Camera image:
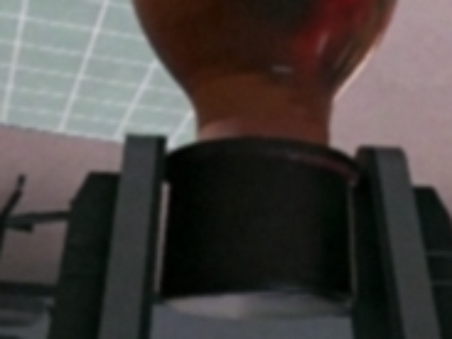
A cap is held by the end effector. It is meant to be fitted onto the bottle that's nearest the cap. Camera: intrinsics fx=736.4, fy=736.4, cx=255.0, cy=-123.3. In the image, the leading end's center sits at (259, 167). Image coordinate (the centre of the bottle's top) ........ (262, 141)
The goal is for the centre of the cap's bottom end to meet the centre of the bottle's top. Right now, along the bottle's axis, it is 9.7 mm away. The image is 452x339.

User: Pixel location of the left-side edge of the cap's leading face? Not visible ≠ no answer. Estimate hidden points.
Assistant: (161, 164)
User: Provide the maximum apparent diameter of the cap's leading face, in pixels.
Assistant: 197
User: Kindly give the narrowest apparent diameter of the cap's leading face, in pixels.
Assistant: 57
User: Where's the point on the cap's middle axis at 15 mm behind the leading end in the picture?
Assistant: (257, 265)
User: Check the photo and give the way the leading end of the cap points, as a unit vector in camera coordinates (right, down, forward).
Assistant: [0.02, -0.80, 0.60]
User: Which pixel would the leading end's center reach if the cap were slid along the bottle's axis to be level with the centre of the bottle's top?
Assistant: (260, 111)
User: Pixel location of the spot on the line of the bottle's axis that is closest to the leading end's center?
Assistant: (262, 193)
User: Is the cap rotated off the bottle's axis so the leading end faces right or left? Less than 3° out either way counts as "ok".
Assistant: ok
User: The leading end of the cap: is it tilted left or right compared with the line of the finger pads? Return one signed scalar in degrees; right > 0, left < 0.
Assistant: 1
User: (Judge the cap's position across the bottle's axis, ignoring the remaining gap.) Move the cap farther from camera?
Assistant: Yes
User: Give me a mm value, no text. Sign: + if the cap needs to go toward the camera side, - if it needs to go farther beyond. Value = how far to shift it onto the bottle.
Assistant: -15.0
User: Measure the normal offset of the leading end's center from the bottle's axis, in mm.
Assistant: 15.0
